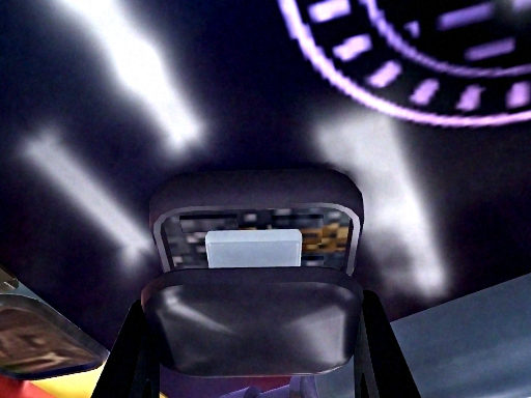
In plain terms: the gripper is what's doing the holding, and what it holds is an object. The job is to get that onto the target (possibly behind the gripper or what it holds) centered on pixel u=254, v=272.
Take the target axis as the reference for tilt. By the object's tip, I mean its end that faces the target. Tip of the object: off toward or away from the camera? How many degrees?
Away, 6.4°

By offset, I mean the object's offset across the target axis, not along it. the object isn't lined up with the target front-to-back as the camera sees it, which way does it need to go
back, away from the camera
